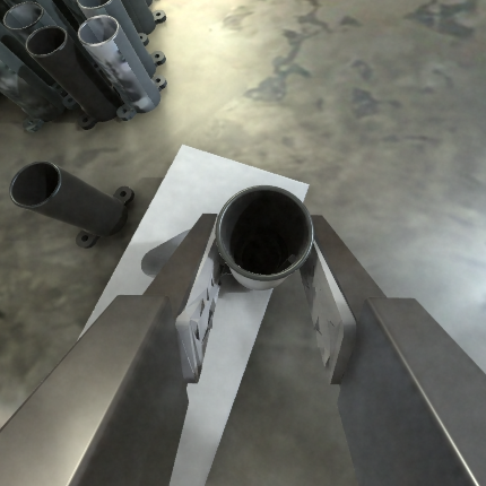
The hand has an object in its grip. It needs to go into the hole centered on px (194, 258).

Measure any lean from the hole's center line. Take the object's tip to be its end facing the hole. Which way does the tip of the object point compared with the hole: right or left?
Left
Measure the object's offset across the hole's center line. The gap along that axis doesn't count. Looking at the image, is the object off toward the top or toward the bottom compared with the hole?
It's off toward the bottom of the image.
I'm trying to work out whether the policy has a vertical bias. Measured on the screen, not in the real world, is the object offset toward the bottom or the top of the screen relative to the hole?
Bottom
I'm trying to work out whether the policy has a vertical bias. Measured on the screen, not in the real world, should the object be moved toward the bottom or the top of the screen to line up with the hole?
Top
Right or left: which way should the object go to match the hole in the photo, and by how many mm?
Left, 27.4 mm
